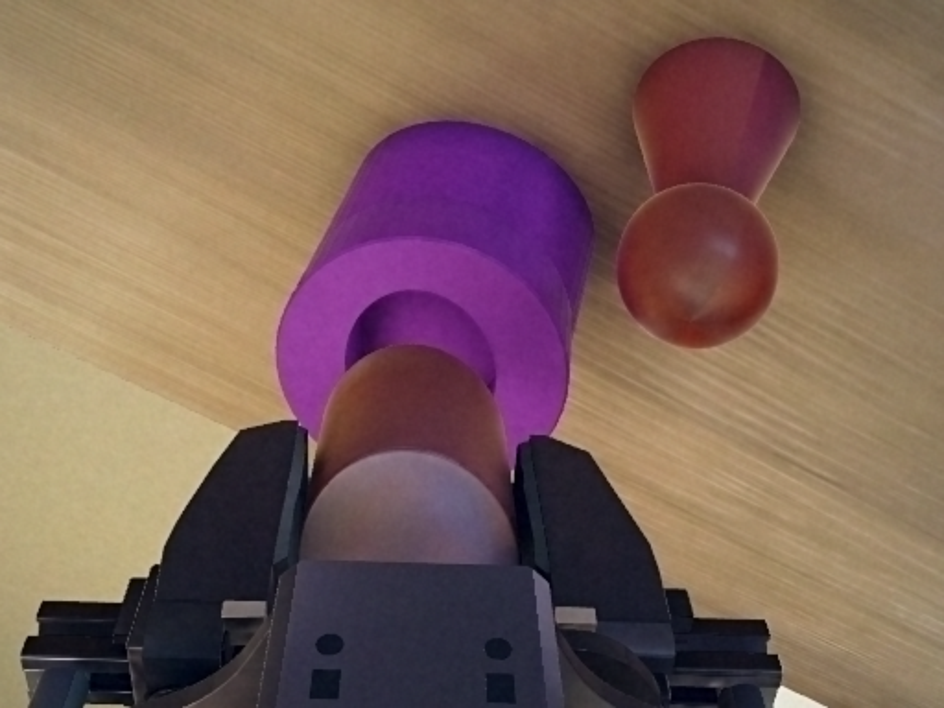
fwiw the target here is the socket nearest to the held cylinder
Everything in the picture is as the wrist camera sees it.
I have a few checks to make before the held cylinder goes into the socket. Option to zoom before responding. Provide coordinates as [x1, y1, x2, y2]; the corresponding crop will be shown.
[200, 70, 780, 650]
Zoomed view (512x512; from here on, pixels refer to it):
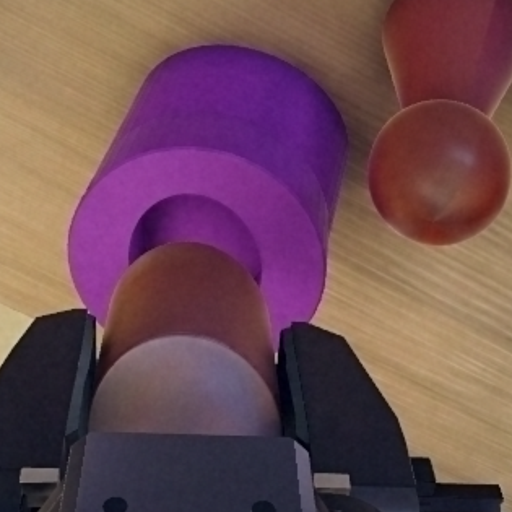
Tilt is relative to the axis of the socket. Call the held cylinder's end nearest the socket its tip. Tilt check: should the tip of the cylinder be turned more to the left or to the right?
right
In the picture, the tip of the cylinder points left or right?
left
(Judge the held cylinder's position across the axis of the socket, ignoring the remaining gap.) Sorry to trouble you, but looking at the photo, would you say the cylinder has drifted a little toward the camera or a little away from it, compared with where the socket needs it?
toward
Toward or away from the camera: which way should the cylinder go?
Away from the camera
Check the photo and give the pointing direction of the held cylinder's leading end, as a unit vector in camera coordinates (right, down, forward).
[-0.03, -0.40, 0.92]
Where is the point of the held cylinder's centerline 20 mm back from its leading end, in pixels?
[187, 382]
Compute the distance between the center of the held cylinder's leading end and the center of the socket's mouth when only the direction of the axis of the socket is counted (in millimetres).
47
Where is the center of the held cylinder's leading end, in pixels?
[189, 332]
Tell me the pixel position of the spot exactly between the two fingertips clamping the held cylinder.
[188, 355]
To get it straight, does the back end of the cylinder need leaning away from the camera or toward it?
Away from the camera
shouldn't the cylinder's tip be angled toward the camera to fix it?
yes
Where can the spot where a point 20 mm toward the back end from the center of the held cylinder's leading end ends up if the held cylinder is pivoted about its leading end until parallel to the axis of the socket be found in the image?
[173, 392]
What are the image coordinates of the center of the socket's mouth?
[195, 267]
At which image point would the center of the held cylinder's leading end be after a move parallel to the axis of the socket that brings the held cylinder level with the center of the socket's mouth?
[218, 225]
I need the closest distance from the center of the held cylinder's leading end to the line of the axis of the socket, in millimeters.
14
